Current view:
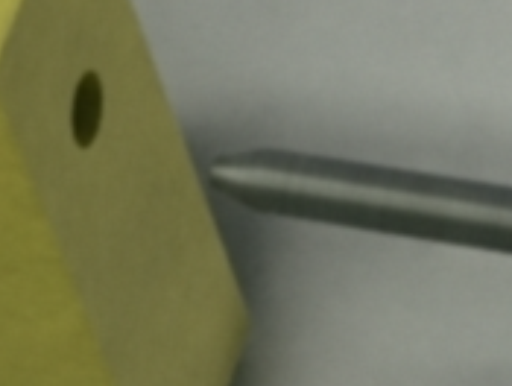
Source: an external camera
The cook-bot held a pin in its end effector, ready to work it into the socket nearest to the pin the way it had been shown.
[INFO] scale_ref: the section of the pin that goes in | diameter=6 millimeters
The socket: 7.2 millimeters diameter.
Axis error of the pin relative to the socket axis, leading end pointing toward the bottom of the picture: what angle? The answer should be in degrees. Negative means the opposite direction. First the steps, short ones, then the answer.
Leading end at (211, 171)
20 mm back along its center line: (428, 206)
If it were straight, that would be at (422, 193)
The difference has a component of 13.0 px toward the bottom of the picture
At about 11.31 px/mm, that's 13.0 / 11.31 = 1.1 mm
Its back end leans asin(1.1 / 20) = 3° that way, so its leading end points toward the top of the picture
Final answer: -3

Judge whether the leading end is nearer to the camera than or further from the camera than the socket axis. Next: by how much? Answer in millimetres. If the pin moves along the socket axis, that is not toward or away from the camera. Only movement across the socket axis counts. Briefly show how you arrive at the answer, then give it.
Leading end at (211, 171), socket at (87, 109)
Gap along the axis ≈ 13.6 mm
Pushed straight in, it lands at (71, 156)
Its miss has a component of 10.5 px nearer to the camera
Scale that way ≈ 4.23 px/mm
Offset = 10.5 / 4.23 = 2.5 mm
Final answer: nearer, 2.5 mm

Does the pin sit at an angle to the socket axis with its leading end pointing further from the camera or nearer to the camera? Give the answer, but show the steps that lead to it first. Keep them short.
Leading end at (211, 171)
20 mm back along its center line: (428, 206)
If it were straight, that would be at (422, 193)
The difference has a component of 10.6 px further from the camera
At about 3.73 px/mm, that's 10.6 / 3.73 = 2.8 mm
Its back end leans asin(2.8 / 20) = 8° that way, so its leading end points nearer to the camera
Final answer: nearer

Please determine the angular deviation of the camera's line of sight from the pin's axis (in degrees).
77°

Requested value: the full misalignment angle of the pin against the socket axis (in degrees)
9°
